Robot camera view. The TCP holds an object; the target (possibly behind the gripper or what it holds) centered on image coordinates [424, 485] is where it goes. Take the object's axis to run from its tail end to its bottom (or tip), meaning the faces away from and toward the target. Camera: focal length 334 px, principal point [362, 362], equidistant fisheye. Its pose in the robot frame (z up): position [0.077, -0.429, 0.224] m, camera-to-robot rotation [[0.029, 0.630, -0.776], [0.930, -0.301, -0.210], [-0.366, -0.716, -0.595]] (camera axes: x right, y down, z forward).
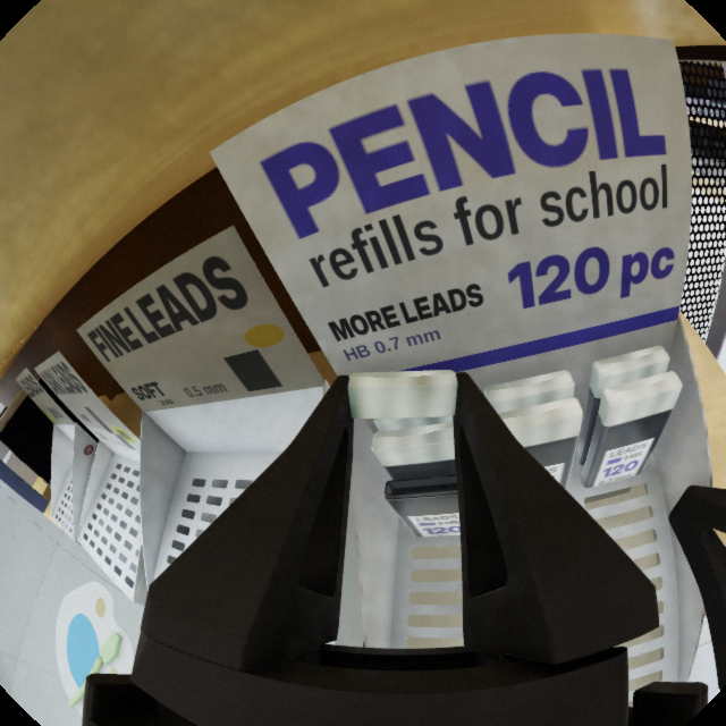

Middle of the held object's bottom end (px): [403, 410]
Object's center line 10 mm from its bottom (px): [402, 383]
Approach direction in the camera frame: [0.37, 0.72, 0.59]
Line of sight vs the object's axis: 51°
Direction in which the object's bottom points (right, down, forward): [0.09, 0.86, 0.50]
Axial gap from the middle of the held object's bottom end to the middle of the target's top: 33 mm
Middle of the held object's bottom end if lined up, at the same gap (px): [398, 435]
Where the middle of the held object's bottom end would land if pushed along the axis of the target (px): [427, 463]

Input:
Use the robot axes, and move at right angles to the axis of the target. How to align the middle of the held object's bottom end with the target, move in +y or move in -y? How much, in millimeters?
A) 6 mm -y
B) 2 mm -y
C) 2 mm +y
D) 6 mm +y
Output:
B

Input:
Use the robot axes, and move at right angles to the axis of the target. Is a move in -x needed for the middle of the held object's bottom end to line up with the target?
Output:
No

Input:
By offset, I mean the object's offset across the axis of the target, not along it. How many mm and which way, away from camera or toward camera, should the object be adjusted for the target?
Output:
8 mm toward the camera.

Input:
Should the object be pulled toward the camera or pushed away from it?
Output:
pulled

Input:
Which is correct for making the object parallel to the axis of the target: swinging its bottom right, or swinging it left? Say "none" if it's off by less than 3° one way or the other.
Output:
Right

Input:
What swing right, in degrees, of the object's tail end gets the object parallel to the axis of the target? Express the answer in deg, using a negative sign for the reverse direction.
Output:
-18

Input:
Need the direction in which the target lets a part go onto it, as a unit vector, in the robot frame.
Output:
[0.00, 0.00, -1.00]

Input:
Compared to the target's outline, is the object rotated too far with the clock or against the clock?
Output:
against

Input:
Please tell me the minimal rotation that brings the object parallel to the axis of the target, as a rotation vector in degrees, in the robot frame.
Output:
[16, 9, 0]

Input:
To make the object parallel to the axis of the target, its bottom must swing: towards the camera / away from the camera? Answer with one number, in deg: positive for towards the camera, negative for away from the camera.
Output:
-5

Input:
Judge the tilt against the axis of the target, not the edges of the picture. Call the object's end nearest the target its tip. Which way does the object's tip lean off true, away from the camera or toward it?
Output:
Toward

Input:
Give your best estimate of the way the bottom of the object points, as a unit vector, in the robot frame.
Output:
[0.16, -0.28, -0.95]
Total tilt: 19°
